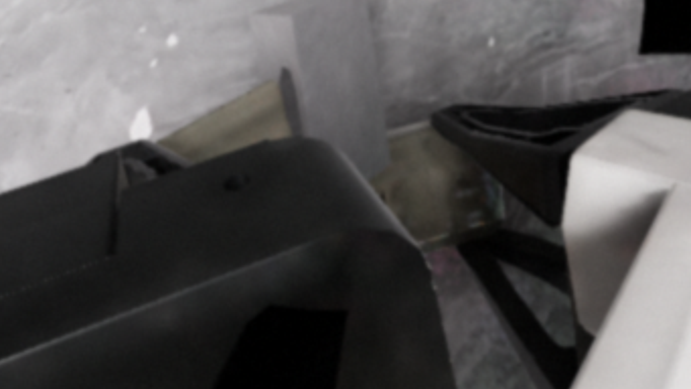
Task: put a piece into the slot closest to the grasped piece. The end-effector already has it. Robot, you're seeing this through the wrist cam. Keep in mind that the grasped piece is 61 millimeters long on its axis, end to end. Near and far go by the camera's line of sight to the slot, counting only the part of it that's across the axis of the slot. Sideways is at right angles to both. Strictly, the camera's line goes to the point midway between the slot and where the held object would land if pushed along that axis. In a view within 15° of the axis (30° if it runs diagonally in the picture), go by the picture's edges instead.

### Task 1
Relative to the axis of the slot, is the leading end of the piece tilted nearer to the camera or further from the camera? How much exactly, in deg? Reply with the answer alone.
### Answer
nearer, 10°
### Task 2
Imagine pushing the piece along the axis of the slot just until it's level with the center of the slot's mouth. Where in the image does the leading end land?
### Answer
(291, 111)
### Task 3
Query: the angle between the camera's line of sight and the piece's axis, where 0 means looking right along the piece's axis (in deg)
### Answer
62°
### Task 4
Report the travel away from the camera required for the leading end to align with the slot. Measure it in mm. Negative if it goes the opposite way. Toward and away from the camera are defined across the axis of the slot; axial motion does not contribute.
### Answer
0
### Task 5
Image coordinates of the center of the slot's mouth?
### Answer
(292, 111)
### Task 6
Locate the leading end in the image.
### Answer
(288, 113)
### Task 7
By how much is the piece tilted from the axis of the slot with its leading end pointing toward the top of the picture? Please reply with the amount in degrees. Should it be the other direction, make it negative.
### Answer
+3
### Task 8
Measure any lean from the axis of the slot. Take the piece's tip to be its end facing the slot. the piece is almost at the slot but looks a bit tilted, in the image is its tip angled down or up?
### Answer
its tip is angled up.
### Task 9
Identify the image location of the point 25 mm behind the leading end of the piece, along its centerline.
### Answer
(220, 153)
